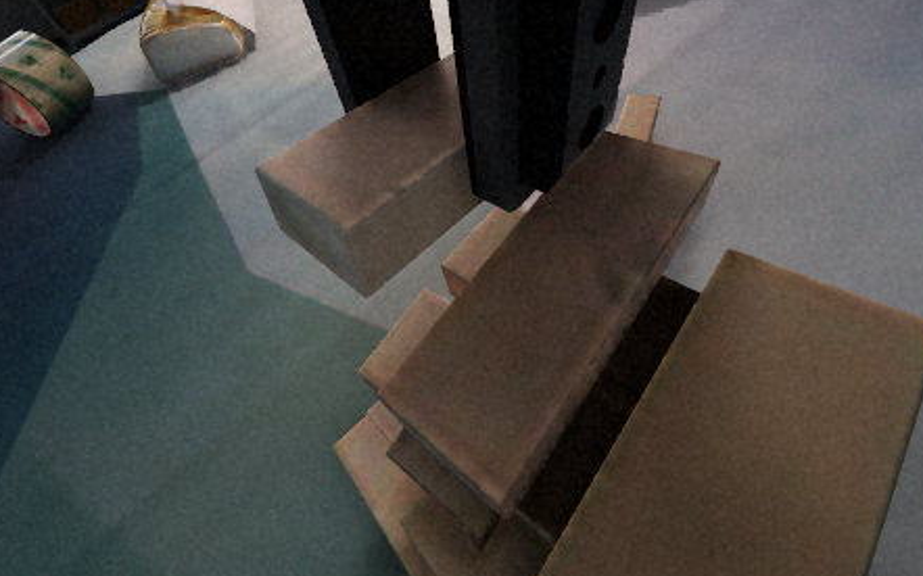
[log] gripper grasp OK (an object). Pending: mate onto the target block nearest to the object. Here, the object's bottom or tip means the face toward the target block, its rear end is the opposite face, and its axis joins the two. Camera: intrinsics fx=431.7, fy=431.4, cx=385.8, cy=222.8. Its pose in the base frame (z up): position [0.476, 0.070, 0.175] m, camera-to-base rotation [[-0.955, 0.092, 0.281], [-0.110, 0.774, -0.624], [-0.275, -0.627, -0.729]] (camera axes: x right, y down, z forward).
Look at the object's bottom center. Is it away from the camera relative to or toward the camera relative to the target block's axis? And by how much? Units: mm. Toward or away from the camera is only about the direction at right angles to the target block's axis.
Away, 22.4 mm
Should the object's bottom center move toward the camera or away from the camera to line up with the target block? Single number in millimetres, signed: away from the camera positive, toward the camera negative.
-22.4
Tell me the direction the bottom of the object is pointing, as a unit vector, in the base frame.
[0.12, 0.12, -0.99]
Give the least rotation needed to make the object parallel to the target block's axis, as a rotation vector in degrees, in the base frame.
[-7, 7, 0]
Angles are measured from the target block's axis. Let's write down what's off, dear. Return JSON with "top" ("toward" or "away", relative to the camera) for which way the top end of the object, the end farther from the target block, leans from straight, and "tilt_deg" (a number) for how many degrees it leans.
{"top": "away", "tilt_deg": 6.8}
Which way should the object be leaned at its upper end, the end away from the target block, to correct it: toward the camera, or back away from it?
Toward the camera
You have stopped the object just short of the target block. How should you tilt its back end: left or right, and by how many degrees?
Left, 7.0°
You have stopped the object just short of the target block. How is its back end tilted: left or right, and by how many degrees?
Right, 7.0°
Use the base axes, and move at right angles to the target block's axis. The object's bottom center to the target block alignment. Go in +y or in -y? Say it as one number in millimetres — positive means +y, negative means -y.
+22.2
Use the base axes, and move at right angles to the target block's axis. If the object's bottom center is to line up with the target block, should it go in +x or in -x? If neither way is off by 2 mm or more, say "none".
-x
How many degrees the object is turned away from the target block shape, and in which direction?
2.2° clockwise
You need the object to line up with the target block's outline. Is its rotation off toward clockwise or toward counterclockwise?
It's off toward clockwise.
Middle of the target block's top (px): (560, 268)
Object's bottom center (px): (462, 155)
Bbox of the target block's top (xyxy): [371, 124, 726, 515]
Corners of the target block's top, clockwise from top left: (594, 124), (726, 158), (502, 515), (371, 395)
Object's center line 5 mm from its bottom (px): (461, 134)
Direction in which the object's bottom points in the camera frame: [0.14, 0.72, 0.68]
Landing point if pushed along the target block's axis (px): (469, 189)
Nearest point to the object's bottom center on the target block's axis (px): (561, 234)
